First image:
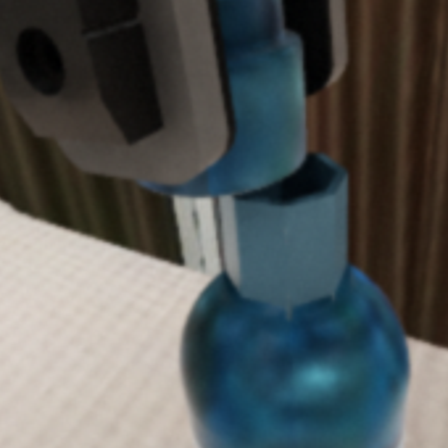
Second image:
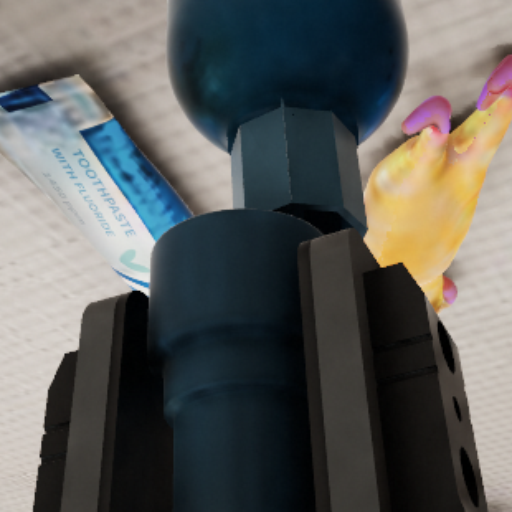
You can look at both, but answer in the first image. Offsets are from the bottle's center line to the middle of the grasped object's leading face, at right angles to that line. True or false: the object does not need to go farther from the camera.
False
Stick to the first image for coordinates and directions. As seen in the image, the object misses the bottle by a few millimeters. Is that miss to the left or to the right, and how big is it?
To the left, 8.8 mm
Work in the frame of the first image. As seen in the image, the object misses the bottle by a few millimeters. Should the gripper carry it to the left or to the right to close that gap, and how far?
To the right, 8.8 mm
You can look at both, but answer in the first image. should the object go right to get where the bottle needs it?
yes
